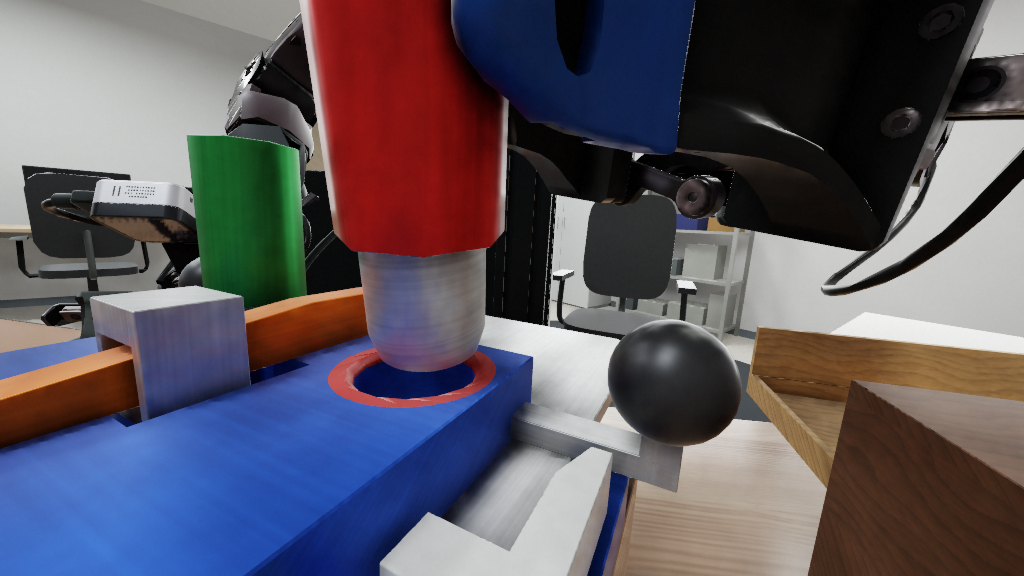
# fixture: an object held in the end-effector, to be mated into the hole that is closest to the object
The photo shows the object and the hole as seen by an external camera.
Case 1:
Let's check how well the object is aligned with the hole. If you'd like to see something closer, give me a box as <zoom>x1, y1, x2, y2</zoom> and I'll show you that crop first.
<zoom>140, 0, 700, 560</zoom>
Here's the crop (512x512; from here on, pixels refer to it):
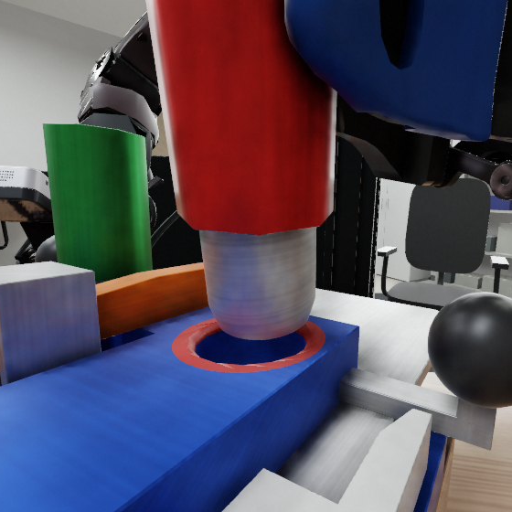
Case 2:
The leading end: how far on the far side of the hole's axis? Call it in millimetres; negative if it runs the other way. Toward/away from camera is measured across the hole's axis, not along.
0
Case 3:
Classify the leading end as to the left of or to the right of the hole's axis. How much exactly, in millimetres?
3 mm right
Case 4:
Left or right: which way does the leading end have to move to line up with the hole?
left
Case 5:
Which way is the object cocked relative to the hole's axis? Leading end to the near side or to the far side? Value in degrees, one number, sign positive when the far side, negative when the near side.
11.8
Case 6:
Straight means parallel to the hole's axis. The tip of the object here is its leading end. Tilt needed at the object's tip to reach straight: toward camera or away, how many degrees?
Toward, 11.8°
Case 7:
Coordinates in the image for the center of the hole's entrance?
(252, 336)
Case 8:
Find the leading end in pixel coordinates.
(264, 314)
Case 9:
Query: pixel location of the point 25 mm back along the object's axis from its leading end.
(258, 205)
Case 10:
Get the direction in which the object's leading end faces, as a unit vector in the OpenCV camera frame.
[-0.04, 0.92, 0.38]
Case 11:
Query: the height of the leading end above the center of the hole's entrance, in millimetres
5
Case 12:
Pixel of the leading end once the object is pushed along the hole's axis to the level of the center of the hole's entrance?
(264, 335)
